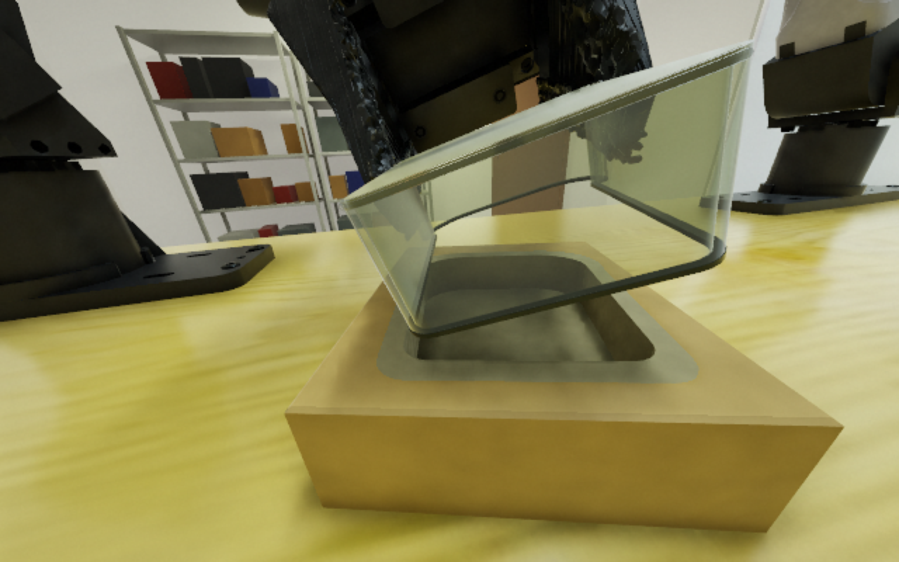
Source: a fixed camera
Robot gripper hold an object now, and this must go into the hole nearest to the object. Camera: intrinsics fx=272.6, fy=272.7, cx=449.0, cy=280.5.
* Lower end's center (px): (519, 234)
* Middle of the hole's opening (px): (507, 289)
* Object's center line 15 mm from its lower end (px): (503, 170)
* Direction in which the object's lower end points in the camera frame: [0.34, 0.82, 0.46]
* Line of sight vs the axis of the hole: 65°
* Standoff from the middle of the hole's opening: 17.6 mm
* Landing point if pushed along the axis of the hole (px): (516, 300)
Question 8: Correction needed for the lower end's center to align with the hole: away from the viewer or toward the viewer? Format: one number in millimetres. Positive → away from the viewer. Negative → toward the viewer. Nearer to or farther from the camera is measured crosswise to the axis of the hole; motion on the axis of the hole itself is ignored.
6.1
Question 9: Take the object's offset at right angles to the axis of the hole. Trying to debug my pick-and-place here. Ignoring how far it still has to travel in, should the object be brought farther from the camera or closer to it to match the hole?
Farther
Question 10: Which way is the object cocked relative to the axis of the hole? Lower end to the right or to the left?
Right
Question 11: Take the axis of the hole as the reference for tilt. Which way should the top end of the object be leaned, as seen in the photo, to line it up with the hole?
Right
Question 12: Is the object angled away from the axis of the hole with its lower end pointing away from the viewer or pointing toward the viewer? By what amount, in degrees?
9° away
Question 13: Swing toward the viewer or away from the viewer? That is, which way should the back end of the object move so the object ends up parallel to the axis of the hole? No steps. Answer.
Away
